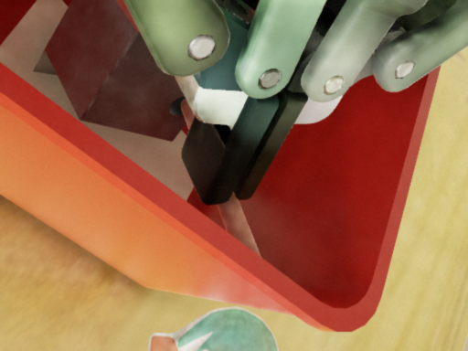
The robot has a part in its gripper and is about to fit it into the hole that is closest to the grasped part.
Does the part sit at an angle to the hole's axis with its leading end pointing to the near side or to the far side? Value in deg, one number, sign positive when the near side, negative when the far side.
+1

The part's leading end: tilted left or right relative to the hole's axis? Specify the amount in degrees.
right, 11 degrees

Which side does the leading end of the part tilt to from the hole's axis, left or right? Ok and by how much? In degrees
right, 11 degrees

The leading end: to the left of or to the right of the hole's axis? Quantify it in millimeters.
right, 3 mm

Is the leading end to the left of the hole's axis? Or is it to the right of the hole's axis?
right

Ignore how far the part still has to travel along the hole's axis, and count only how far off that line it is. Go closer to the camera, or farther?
Farther.

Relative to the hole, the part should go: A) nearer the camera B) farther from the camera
B
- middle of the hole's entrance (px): [180, 106]
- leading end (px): [188, 100]
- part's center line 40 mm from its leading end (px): [229, 207]
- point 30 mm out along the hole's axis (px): [225, 171]
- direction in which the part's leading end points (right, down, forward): [-0.33, -0.81, 0.49]
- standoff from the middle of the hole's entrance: 2 mm
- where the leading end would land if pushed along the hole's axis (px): [185, 96]
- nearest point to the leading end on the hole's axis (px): [183, 110]
